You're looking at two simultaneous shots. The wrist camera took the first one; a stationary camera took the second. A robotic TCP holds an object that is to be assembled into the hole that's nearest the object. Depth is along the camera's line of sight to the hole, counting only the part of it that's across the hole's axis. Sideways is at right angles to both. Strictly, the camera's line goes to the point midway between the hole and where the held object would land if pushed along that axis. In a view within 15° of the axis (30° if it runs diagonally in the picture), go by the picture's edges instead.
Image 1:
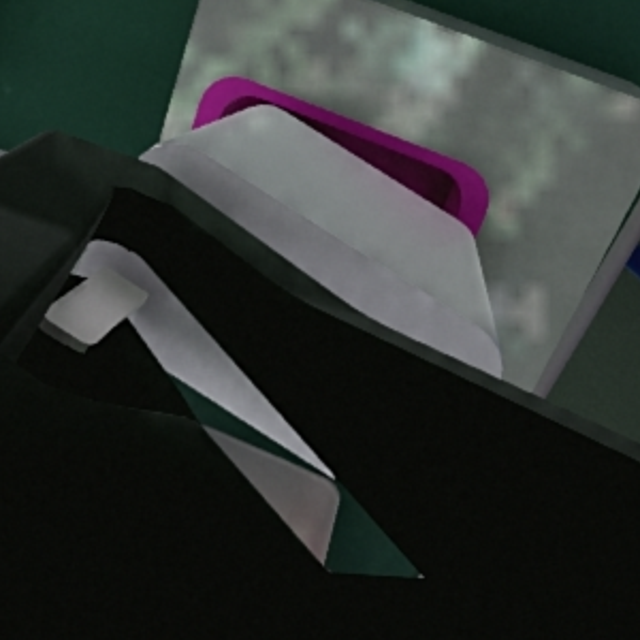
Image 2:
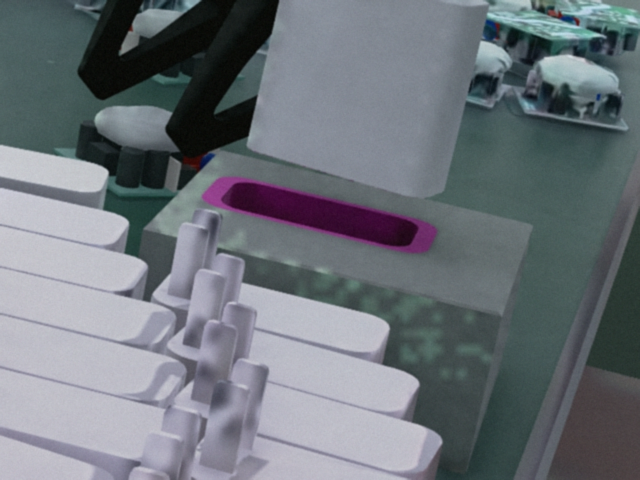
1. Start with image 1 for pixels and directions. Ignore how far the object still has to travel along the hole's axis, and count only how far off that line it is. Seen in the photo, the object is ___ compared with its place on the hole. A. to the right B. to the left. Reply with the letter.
A

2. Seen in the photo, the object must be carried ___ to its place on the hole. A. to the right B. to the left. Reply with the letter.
B

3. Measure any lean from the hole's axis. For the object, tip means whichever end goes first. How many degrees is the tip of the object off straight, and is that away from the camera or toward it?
5°, away from the camera

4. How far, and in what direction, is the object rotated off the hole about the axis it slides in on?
11 degrees clockwise

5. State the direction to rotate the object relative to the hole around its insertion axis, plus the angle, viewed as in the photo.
counterclockwise, 11°

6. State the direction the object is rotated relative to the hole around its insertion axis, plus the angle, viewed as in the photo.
clockwise, 11°
